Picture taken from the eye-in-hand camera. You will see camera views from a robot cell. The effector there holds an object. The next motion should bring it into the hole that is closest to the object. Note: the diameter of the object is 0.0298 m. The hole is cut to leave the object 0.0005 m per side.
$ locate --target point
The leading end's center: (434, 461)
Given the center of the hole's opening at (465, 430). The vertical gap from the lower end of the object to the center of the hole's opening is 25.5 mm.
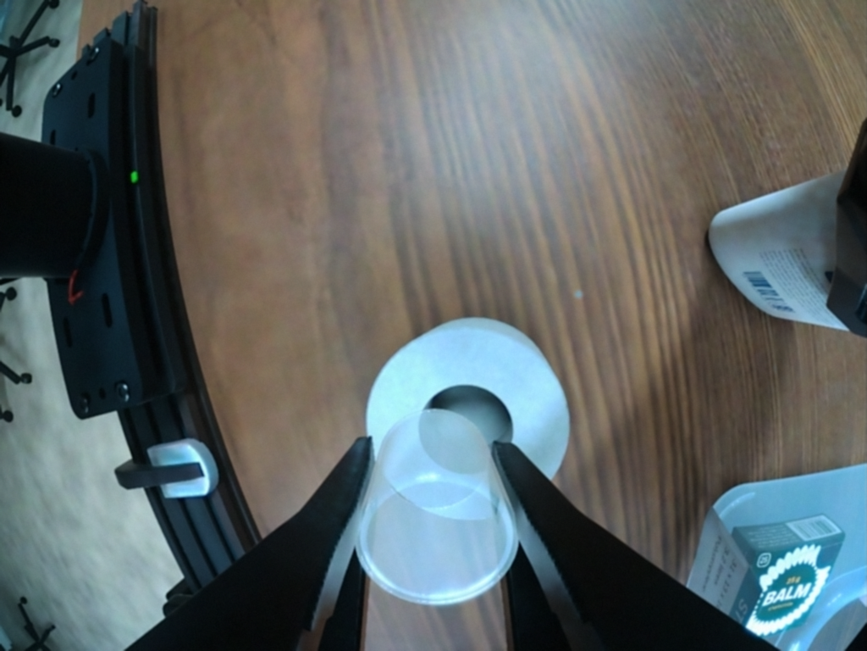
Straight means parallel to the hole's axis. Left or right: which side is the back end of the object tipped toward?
Right
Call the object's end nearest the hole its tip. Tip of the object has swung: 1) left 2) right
1
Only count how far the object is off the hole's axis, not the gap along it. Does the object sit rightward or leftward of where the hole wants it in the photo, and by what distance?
Leftward, 6 mm
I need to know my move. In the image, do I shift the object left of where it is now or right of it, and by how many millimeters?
Right of it, 6 mm
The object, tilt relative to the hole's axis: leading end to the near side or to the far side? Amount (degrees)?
4° to the far side
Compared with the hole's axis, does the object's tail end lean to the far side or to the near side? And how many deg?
4° to the near side
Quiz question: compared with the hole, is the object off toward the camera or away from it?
Away from it
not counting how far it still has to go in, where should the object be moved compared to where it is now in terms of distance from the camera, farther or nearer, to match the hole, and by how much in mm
nearer, 2 mm
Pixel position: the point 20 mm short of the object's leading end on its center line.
(435, 494)
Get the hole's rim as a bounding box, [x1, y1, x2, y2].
[418, 384, 513, 474]
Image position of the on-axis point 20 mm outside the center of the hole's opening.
(459, 453)
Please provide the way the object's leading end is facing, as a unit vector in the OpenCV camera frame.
[-0.01, -0.07, 1.00]
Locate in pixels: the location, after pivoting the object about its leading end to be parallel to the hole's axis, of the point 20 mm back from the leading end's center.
(420, 495)
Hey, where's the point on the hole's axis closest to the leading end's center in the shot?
(456, 461)
